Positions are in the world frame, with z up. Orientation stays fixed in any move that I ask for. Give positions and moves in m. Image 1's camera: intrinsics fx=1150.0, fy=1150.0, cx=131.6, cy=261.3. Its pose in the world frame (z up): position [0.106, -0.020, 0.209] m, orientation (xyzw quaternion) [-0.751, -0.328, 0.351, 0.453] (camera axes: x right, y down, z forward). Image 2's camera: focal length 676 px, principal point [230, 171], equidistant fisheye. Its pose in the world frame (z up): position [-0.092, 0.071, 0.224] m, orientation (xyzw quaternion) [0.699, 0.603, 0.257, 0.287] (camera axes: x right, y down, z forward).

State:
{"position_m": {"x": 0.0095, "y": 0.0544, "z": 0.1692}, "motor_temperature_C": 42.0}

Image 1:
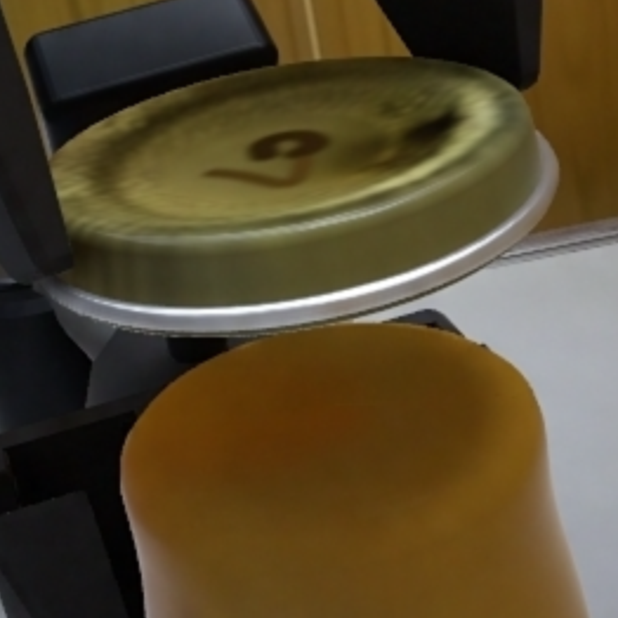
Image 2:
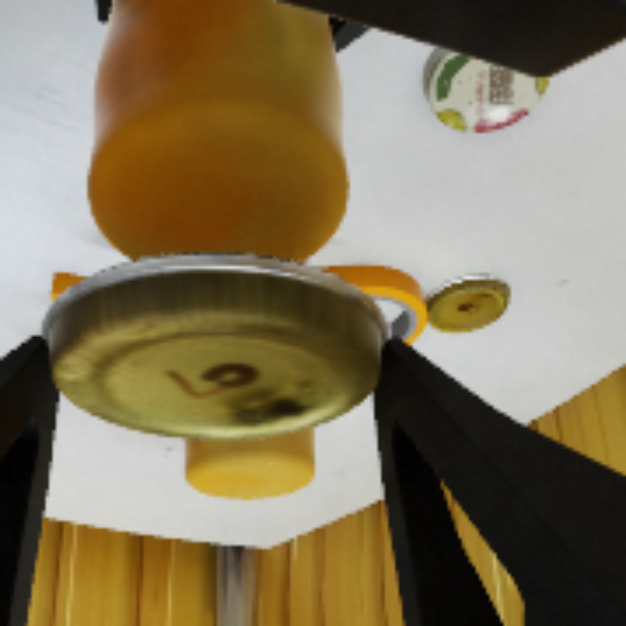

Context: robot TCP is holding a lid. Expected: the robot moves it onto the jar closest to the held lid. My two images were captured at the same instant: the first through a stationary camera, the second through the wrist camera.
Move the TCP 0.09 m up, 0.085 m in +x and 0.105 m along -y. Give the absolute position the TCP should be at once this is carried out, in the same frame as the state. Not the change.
{"x": 0.0945, "y": -0.0506, "z": 0.2592}

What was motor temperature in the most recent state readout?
42.0 C

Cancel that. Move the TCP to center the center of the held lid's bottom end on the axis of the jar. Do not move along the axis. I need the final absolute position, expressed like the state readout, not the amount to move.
{"x": 0.0074, "y": 0.0553, "z": 0.1692}
